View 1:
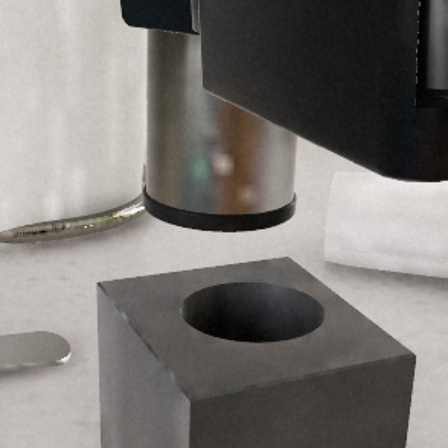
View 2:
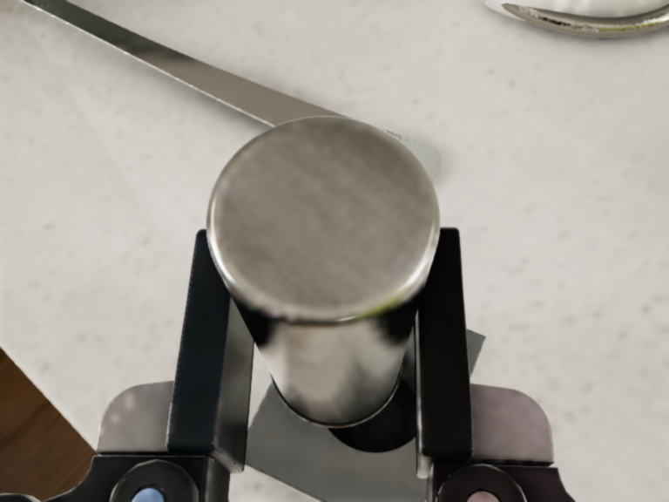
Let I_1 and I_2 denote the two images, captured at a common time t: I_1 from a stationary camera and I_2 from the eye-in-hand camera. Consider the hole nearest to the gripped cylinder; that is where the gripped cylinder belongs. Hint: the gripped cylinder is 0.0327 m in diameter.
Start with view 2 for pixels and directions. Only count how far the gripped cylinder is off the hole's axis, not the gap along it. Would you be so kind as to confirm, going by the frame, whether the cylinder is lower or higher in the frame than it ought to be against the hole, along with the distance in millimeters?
Higher, 2 mm
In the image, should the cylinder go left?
No
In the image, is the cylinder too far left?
Yes
